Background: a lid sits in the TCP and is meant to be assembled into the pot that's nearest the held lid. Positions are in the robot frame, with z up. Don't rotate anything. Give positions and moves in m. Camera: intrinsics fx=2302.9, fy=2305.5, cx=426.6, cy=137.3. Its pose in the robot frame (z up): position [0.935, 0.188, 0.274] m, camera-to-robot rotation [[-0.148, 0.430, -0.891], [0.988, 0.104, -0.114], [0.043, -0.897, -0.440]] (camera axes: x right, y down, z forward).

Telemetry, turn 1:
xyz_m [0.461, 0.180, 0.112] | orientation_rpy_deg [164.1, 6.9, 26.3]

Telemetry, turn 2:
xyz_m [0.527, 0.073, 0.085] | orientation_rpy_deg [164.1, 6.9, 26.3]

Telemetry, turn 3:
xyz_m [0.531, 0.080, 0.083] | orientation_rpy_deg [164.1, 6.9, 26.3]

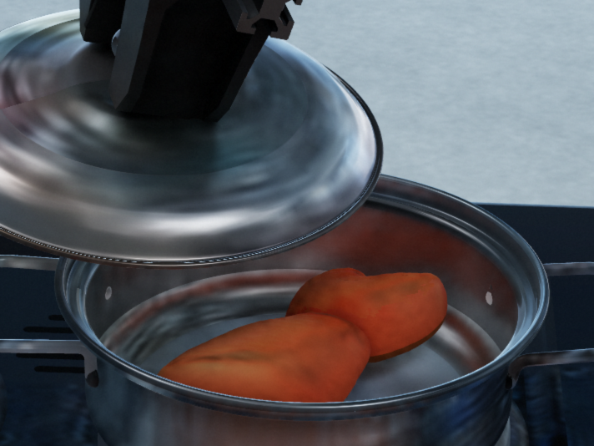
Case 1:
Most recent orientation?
[164.1, 6.9, 26.3]

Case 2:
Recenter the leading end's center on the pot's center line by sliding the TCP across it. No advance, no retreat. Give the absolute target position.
[0.533, 0.113, 0.083]

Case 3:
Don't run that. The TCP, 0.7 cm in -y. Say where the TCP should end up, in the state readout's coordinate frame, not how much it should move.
[0.531, 0.073, 0.083]
